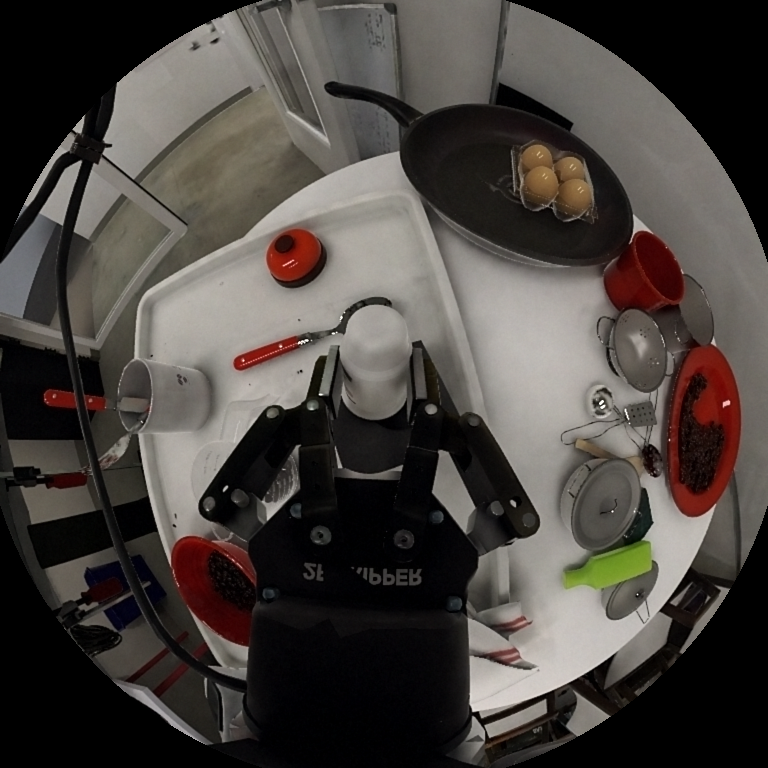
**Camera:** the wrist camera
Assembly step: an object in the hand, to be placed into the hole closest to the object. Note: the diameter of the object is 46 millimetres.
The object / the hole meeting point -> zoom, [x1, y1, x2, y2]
[280, 300, 460, 480]
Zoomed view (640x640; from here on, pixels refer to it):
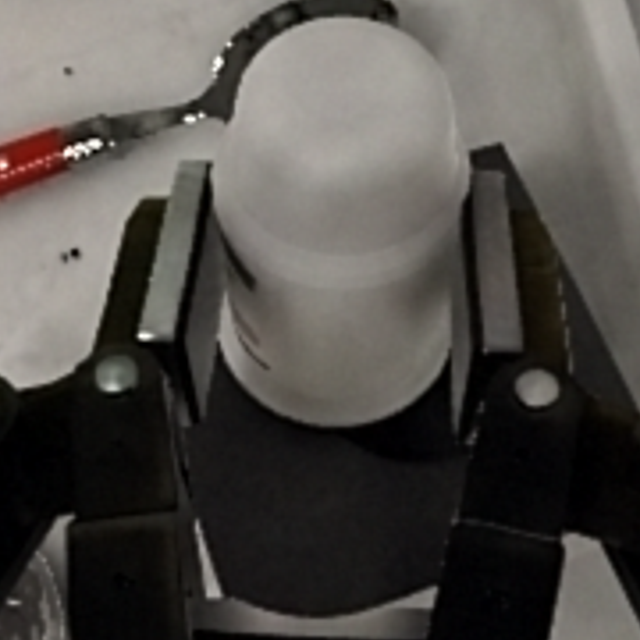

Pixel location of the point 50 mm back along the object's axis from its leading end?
(341, 165)

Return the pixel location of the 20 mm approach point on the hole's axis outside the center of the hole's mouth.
(427, 301)

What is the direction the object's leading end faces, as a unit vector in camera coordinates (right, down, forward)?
[-0.05, 0.45, 0.89]

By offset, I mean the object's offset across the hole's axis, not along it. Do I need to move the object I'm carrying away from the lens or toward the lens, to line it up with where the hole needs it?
I need to move it toward the lens.

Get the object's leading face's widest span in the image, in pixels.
237 px

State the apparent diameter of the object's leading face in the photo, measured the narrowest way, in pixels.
212 px

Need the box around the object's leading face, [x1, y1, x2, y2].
[217, 212, 454, 426]

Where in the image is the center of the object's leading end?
(335, 313)

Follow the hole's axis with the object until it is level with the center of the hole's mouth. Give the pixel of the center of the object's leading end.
(335, 319)

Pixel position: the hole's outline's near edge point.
(407, 462)

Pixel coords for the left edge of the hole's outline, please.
(298, 334)

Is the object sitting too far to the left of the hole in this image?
Yes

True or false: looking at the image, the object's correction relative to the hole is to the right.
True

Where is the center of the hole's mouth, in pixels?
(418, 347)

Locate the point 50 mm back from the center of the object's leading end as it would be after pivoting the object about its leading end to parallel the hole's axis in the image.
(338, 167)

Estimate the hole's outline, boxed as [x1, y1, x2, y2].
[298, 243, 536, 462]

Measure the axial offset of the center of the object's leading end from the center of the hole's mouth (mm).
2.5 mm
